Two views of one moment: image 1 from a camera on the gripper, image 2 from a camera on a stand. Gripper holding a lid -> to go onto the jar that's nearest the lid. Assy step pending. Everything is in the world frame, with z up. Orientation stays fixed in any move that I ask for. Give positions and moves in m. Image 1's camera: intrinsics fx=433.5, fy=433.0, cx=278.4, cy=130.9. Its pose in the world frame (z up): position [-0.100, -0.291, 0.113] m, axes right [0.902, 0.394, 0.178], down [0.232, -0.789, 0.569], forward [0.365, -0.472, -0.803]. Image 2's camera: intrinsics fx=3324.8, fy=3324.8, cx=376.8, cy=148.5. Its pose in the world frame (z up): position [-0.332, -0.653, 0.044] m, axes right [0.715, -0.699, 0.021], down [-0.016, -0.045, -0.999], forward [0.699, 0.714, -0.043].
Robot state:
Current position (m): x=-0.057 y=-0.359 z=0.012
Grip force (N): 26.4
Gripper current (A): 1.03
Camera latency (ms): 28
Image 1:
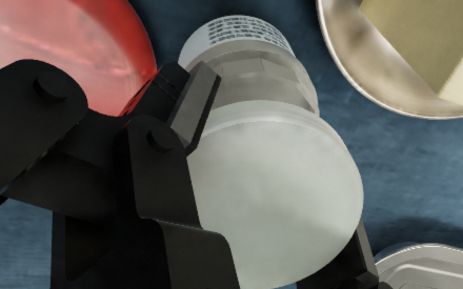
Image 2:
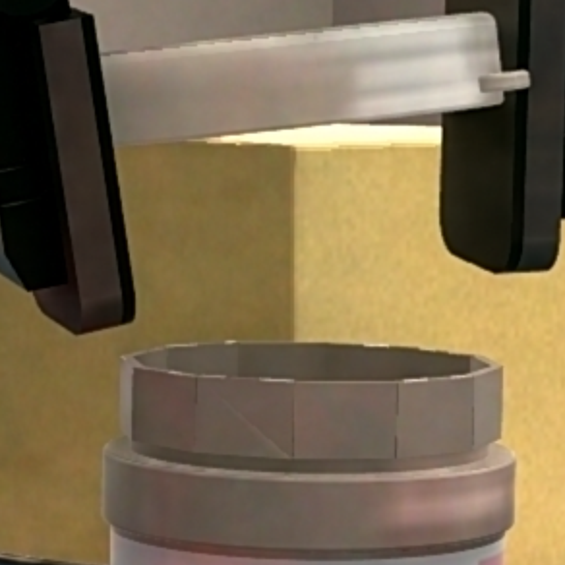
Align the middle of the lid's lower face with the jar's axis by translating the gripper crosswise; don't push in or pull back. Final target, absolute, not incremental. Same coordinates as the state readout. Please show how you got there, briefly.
Now at x=-0.057 y=-0.359 z=0.012
Move by x=0.003 y=-0.001 z=0.000
x: -0.057 + 0.003 = -0.054
y: -0.359 - 0.001 = -0.360
z: 0.012 + 0.000 = 0.012
Answer: x=-0.054 y=-0.360 z=0.012
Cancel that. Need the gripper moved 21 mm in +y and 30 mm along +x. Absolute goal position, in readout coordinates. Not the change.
x=-0.027 y=-0.338 z=0.012
